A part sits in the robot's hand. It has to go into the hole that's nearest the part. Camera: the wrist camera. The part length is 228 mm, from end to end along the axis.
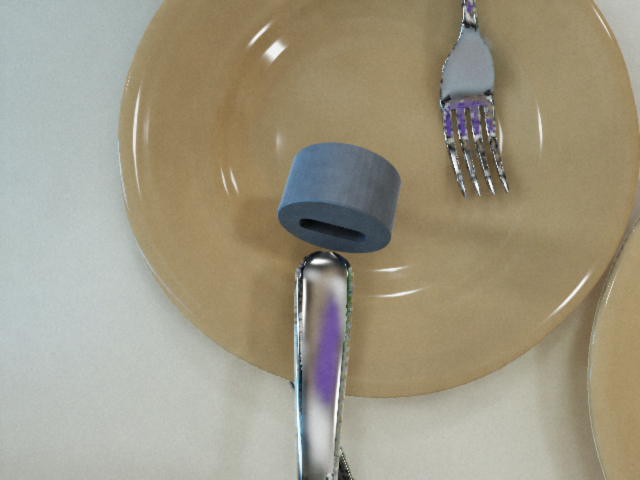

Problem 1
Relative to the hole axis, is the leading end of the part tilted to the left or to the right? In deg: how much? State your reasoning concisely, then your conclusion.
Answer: Leading end at x=325, y=252
50 mm back along its center line: x=319, y=416
If it were straight, that would be at x=286, y=412
The difference has a component of 33.2 px to the right
At about 3.46 px/mm, that's 33.2 / 3.46 = 9.6 mm
Its rear end leans asin(9.6 / 50) = 11° that way, so its leading end points to the left
Final answer: Left, 11 deg
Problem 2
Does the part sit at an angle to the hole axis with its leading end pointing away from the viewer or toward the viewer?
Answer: Toward
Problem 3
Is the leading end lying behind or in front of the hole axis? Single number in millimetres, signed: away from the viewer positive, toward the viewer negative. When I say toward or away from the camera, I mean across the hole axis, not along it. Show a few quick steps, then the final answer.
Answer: Leading end at x=325, y=252, hole at x=332, y=230
Gap along the axis ≈ 6.0 mm
Pushed straight in, it lands at x=329, y=236
Its miss has a component of 6.9 px away from the viewer
Scale that way ≈ 1.16 px/mm
Offset = 6.9 / 1.16 = 5.9 mm
Final answer: 5.9
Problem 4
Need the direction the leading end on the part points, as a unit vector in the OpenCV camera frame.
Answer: [0.04, -0.95, 0.31]
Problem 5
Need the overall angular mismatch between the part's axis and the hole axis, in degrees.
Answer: 11 deg
